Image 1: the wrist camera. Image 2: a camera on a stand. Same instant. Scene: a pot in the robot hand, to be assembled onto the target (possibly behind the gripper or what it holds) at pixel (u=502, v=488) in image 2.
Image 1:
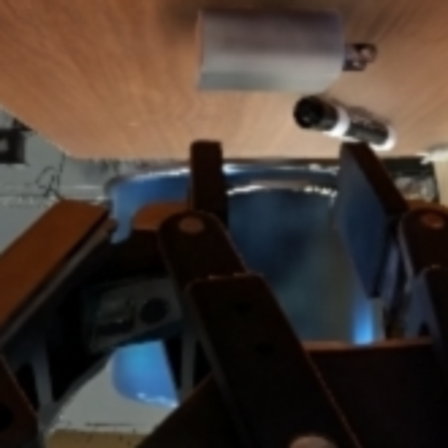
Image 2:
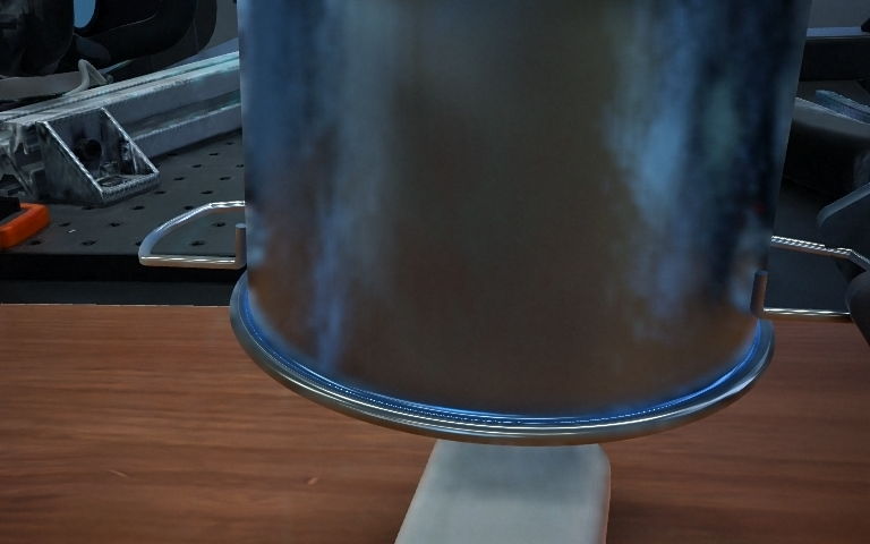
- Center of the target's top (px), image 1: (265, 84)
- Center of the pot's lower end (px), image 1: (247, 186)
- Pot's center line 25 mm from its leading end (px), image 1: (248, 261)
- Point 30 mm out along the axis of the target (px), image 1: (267, 171)
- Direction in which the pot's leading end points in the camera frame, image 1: [0.00, -0.96, 0.28]
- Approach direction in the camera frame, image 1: [0.01, -0.98, 0.20]
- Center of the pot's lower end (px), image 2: (497, 307)
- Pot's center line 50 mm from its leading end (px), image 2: (514, 36)
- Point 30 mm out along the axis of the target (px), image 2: (498, 347)
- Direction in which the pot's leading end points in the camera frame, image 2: [-0.03, 0.92, 0.39]
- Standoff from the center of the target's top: 35 mm
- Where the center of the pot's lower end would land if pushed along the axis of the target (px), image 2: (502, 468)
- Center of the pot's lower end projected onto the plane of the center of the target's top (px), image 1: (245, 84)
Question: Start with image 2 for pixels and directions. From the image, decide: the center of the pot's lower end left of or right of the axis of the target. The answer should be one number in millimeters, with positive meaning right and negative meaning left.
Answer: 0
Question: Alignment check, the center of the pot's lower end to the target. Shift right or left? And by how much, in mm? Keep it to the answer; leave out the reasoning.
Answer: 0 mm
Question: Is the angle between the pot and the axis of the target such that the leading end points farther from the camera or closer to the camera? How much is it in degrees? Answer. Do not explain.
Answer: Farther, 1 degree
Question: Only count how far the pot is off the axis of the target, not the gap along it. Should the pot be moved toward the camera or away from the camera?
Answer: toward the camera
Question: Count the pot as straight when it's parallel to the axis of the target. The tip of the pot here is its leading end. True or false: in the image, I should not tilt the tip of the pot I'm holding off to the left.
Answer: True
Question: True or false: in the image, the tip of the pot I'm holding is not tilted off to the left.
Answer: False
